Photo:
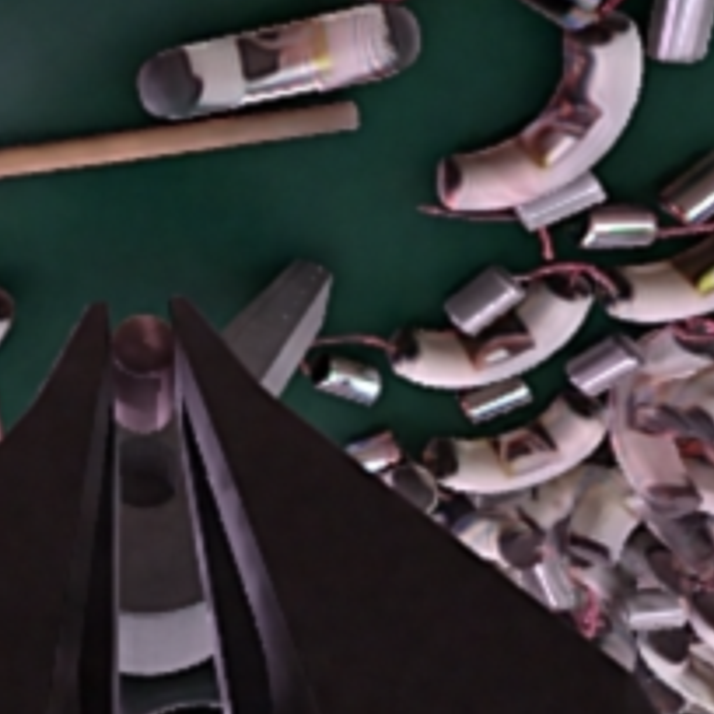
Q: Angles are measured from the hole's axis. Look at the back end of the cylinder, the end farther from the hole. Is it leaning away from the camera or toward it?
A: Toward it
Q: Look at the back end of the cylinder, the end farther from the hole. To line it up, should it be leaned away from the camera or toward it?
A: Away
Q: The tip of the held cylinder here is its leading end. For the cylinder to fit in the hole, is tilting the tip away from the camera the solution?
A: No
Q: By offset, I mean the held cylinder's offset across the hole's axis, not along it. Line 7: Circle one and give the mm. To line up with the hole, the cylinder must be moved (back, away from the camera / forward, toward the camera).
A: Back, away from the camera, 5 mm
